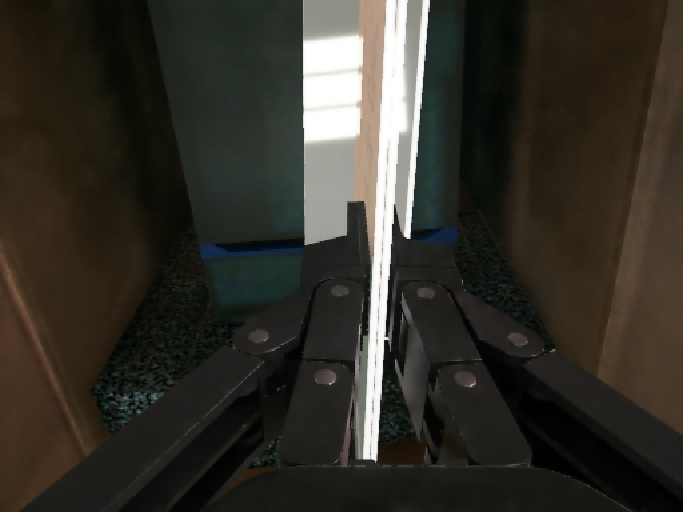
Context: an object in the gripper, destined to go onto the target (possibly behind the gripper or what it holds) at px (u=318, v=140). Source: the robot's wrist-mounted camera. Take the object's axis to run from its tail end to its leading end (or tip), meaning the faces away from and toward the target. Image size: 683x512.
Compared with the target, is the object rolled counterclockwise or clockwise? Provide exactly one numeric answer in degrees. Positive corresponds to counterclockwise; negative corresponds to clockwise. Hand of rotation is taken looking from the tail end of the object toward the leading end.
-5
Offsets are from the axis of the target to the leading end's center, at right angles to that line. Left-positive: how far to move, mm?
20.2 mm
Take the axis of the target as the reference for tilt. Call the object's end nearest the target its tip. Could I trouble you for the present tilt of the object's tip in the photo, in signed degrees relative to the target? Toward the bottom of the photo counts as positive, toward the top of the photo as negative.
+2°
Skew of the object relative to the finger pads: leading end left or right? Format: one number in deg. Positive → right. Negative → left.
1
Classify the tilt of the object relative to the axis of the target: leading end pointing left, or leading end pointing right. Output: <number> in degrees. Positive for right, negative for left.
0
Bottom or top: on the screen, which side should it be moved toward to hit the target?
bottom
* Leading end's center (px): (361, 123)
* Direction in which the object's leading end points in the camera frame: [0.01, -0.45, 0.90]
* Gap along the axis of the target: 80.3 mm
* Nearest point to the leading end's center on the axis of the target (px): (312, 196)
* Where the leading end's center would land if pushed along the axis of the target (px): (356, 82)
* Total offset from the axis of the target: 36.8 mm
